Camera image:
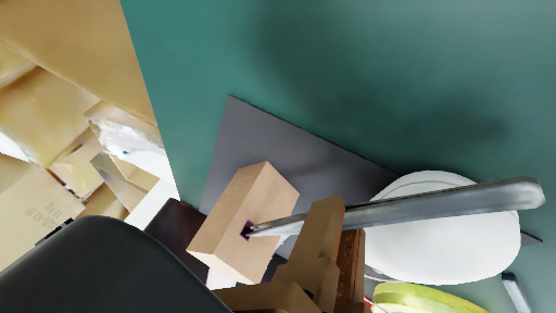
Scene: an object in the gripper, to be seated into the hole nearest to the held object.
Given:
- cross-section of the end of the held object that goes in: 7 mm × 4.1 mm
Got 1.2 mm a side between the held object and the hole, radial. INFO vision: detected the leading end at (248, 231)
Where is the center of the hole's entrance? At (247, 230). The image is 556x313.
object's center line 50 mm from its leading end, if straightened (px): (309, 232)
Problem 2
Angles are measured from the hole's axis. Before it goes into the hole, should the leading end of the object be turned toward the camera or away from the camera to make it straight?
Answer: away
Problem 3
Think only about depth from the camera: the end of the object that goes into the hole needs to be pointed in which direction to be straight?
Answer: Away from the camera
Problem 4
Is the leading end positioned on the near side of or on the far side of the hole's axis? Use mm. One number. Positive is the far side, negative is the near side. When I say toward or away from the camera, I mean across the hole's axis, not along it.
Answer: +0.1
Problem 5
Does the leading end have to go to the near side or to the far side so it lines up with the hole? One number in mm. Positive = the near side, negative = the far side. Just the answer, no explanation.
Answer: +0.1
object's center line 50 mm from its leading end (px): (313, 221)
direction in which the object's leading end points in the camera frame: [-0.70, 0.27, 0.66]
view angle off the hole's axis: 34.9°
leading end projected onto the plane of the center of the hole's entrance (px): (248, 231)
